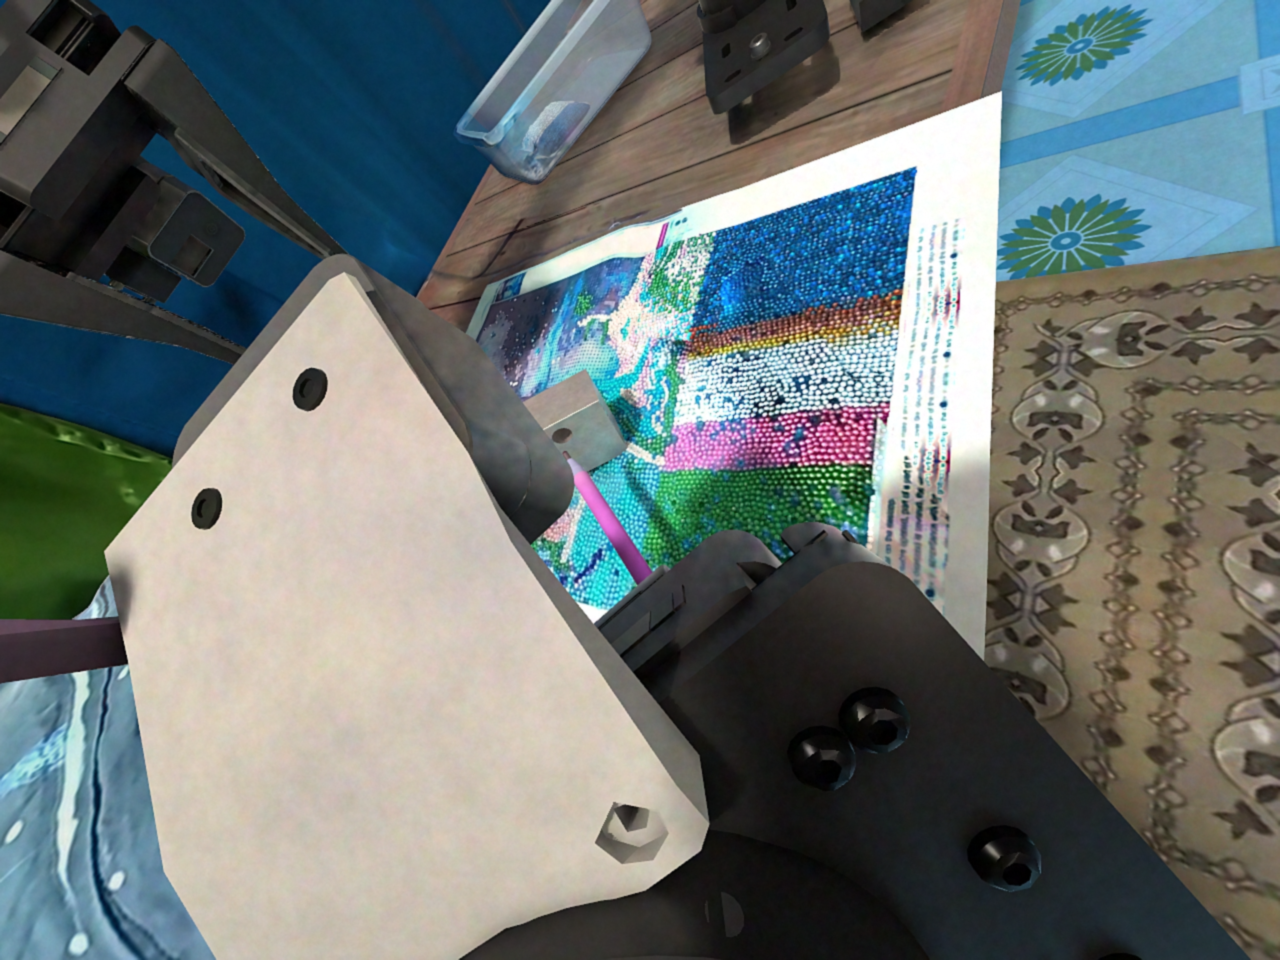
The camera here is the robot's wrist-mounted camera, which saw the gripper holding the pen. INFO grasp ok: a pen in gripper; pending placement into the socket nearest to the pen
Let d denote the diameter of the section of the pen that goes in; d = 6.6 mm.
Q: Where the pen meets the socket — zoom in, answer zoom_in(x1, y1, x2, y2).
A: zoom_in(500, 380, 640, 520)
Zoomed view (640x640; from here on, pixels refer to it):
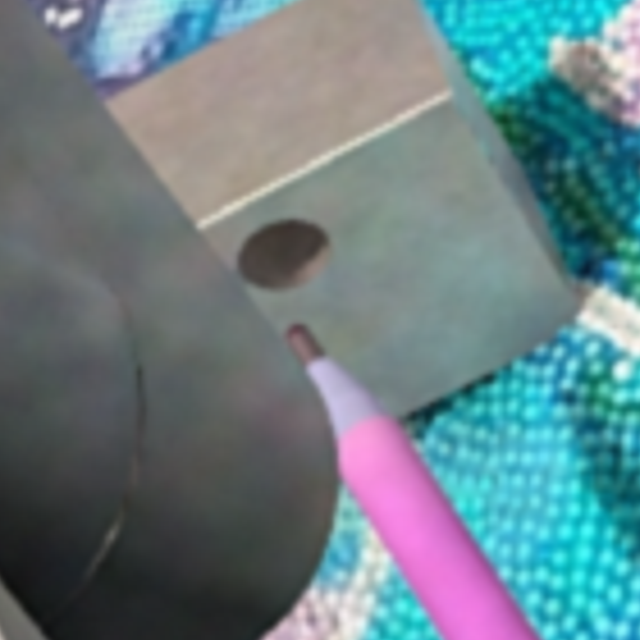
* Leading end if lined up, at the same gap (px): (325, 380)
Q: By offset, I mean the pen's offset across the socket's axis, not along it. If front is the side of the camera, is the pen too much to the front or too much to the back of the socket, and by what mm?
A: Too much to the front, 8.1 mm.
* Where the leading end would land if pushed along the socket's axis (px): (255, 205)
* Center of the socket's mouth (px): (285, 255)
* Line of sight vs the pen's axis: 48°
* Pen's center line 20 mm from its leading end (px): (383, 469)
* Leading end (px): (295, 332)
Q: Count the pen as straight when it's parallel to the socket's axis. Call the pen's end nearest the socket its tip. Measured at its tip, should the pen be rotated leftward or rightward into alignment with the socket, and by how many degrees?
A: Rightward, 11°
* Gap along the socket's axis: 18.7 mm
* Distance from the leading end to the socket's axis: 8.2 mm
